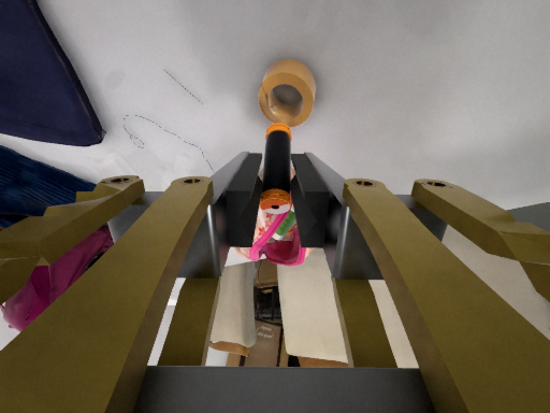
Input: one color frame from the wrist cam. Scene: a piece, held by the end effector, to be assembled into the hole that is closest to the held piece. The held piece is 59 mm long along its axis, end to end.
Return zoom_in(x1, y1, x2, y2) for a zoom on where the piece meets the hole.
zoom_in(190, 60, 380, 250)
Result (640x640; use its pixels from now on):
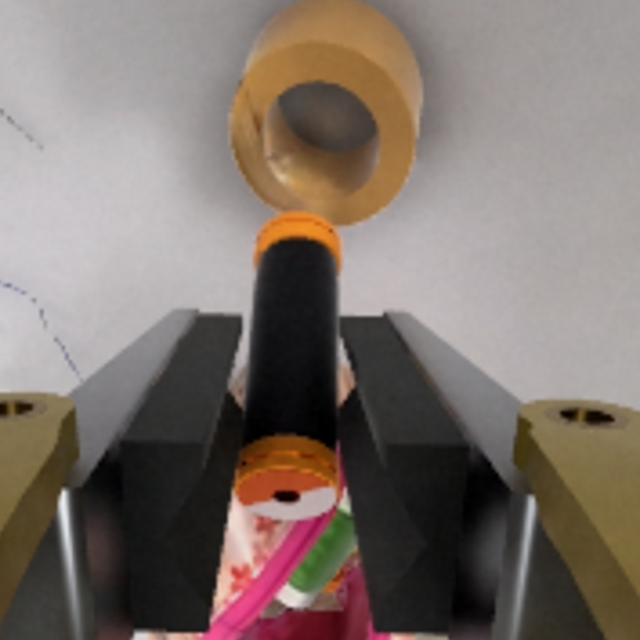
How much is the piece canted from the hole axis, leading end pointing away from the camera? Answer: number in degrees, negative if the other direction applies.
-3
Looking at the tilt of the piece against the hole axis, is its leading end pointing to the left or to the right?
Left
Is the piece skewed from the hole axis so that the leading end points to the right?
No
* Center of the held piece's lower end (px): (298,245)
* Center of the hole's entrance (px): (321,144)
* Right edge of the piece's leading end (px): (340,252)
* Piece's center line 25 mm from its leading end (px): (293,340)
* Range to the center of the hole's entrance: 19.1 cm
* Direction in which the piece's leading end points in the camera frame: [0.04, -0.87, 0.49]
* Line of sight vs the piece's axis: 42°
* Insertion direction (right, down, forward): [0.17, -0.82, 0.55]
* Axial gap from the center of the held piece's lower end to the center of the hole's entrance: 3.61 cm
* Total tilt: 9°
